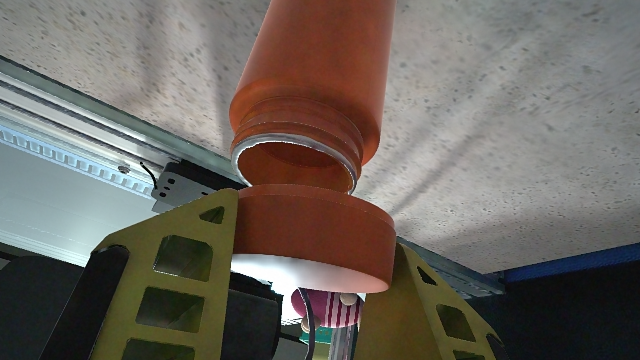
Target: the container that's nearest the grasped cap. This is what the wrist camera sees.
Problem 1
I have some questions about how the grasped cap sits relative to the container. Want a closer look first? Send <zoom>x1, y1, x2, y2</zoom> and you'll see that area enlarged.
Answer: <zoom>180, 50, 470, 340</zoom>
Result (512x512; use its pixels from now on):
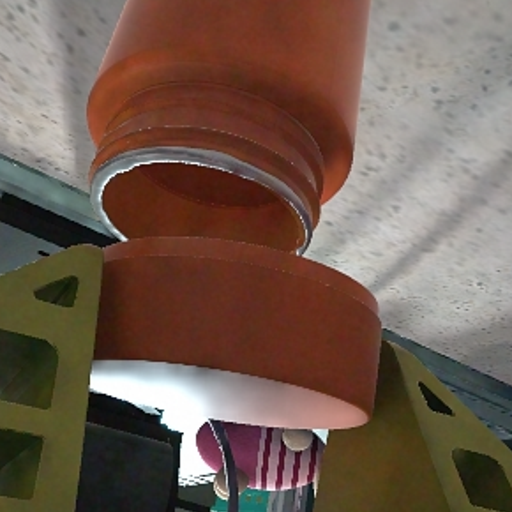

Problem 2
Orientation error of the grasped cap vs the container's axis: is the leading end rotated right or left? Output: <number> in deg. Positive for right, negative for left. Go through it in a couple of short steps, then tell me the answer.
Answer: Leading end at (233, 294)
10 mm back along its center line: (224, 350)
If it were straight, that would be at (222, 347)
The difference has a component of 2.6 px right
At about 5.99 px/mm, that's 2.6 / 5.99 = 0.4 mm
Its rear end leans asin(0.4 / 10) = 2° that way, so its leading end points left
Answer: -2

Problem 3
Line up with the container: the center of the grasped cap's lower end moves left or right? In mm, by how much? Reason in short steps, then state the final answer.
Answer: Leading end at (233, 294), container at (199, 223)
Gap along the axis ≈ 12.2 mm
Pushed straight on, it lands at (245, 234)
Its miss has a component of 47.8 px right
Scale that way ≈ 5.5 px/mm
Offset = 47.8 / 5.5 = 8.7 mm
Answer: left, 8.7 mm

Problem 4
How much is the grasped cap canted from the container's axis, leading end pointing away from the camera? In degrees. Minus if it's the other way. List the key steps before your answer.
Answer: If it were straight, the grasped cap would be seen about 65° from end-on
It's seen about 73° from end-on
Its rear end leans 73 - 65 = 8° away from the camera, so its leading end points toward the camera
Answer: -8

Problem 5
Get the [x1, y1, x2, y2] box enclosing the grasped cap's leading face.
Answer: [90, 235, 379, 335]

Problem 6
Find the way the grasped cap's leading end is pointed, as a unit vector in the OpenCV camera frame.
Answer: [0.15, -0.91, 0.39]

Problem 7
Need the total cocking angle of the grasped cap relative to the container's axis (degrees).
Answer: 8°
